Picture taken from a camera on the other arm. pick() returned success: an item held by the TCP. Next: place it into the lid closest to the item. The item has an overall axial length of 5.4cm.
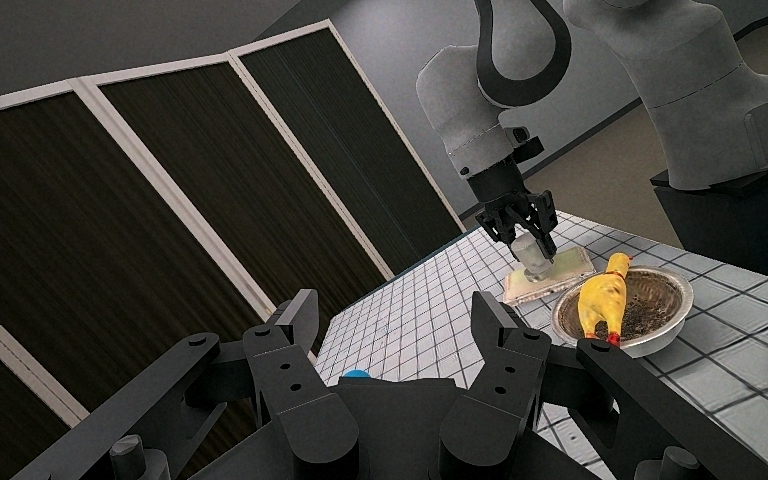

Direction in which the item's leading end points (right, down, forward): [0.62, 0.76, 0.20]
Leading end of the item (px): [541, 264]
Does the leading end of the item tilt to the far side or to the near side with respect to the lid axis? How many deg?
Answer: Far side, 3°
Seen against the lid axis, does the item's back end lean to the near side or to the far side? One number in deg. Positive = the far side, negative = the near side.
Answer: -3
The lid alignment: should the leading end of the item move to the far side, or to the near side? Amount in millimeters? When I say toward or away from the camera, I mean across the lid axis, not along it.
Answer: Unclear from this view: probably between 5.0 mm to the near side and 11.0 mm to the far side. A closer look or another angle would help.
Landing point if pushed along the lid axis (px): [543, 267]
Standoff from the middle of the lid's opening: 5.6 mm
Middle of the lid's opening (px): [537, 267]
